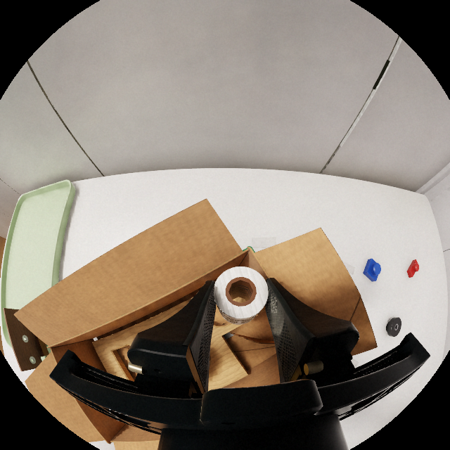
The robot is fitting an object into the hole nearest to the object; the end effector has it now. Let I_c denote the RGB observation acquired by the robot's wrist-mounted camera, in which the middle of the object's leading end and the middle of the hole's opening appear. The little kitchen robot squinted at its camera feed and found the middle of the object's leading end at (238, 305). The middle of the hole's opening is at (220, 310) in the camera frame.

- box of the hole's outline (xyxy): [202, 292, 238, 327]
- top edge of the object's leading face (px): (238, 286)
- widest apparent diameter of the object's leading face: 40 px
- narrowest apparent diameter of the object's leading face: 38 px
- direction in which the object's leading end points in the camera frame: [0.05, 0.60, 0.80]
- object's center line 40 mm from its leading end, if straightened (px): (244, 310)
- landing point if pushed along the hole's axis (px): (235, 302)
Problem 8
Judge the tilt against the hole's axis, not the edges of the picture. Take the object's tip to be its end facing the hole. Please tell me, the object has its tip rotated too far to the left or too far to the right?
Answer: Too far to the right.
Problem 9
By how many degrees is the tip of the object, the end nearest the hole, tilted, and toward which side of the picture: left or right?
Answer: 4° to the right
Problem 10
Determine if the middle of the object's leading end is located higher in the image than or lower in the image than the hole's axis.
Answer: higher
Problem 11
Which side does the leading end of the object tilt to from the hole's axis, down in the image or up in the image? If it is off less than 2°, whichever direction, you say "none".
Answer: down
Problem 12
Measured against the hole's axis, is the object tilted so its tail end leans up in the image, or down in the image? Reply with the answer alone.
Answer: up
